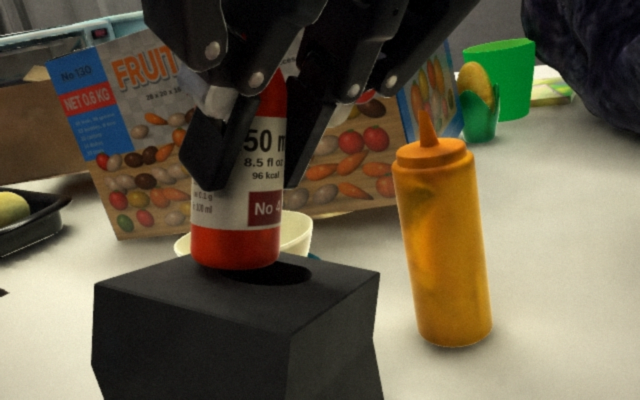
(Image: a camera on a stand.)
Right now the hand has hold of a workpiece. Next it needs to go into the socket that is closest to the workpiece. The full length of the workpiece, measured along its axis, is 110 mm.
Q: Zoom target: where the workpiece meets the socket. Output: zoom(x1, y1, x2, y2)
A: zoom(110, 70, 400, 360)
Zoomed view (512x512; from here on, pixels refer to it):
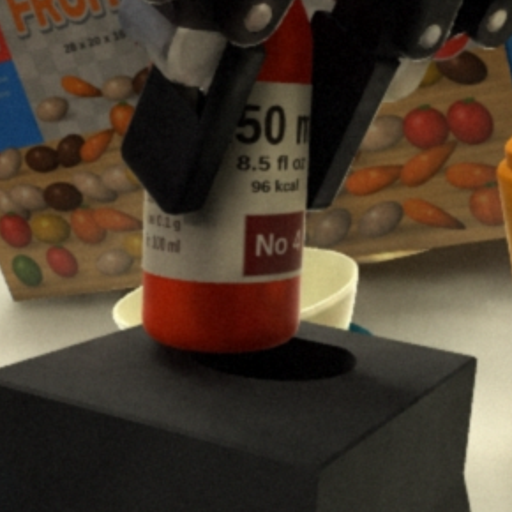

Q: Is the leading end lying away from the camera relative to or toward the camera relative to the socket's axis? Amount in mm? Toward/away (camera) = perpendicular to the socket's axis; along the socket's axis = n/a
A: Toward, 0.7 mm

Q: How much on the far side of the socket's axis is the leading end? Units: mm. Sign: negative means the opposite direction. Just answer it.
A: -0.7

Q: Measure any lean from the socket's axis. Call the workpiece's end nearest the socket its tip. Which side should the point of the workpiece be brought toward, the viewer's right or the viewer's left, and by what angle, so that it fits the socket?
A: The viewer's left, 3°

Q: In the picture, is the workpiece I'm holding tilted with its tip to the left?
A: No

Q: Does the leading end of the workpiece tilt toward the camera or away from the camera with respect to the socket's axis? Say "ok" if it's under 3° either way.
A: ok

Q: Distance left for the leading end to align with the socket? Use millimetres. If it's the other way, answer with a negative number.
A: -11.2

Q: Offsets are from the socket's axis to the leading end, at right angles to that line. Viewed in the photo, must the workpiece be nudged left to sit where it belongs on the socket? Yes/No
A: No

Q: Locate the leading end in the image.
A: [221, 337]

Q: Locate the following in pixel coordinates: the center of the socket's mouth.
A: [273, 354]

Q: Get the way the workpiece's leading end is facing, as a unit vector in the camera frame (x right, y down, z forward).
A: [-0.05, 0.99, 0.13]

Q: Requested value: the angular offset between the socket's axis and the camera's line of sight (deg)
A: 74°

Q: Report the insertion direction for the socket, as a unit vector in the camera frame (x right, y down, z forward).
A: [-0.10, 0.98, 0.15]

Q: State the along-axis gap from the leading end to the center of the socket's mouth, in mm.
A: 3.1 mm

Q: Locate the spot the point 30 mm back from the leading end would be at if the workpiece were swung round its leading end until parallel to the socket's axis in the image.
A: [232, 195]

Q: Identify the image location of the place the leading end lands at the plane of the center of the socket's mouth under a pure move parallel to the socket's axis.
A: [219, 351]
